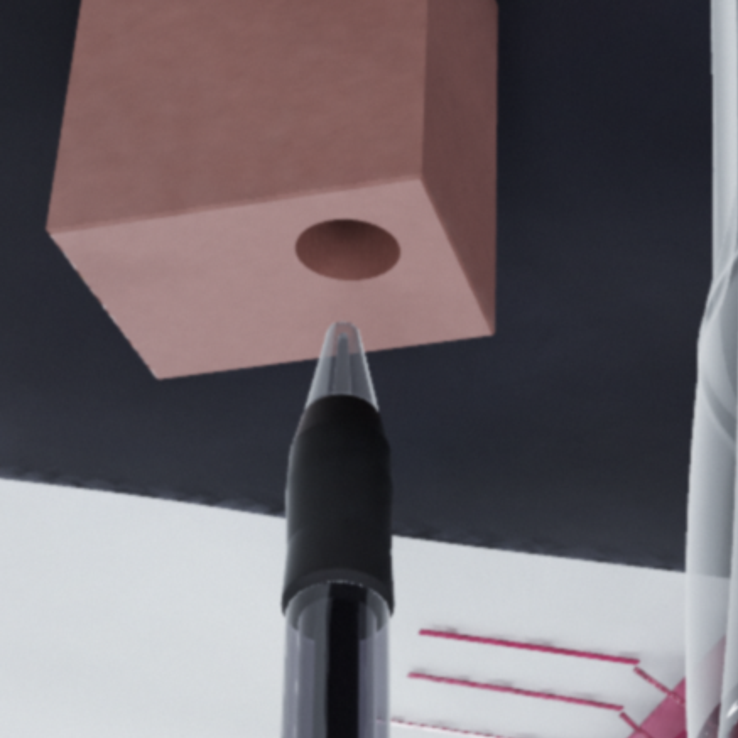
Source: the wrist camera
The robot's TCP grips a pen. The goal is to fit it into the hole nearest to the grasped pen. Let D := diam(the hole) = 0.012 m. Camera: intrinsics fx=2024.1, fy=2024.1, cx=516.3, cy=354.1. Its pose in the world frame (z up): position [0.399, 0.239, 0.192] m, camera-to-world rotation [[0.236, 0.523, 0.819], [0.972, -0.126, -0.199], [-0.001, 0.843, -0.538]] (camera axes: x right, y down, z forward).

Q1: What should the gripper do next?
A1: Tilt the pen's rear end 15° to the far side, pivoting on its leading end. Move the pen 5 mm to the far side. Then push it straight in.
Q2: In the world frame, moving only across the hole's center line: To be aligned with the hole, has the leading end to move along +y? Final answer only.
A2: no
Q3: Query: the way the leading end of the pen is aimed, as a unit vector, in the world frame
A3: [0.23, -0.11, -0.97]
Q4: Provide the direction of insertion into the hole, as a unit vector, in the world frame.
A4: [0.00, 0.00, -1.00]
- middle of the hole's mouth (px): [347, 250]
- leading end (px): [343, 332]
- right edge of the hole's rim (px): [400, 253]
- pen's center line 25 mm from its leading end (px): [339, 501]
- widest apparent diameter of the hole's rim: 105 px
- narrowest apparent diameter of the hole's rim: 61 px
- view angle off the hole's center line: 55°
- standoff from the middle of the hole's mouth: 15 mm
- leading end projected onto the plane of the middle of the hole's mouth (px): [349, 222]
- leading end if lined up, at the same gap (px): [341, 358]
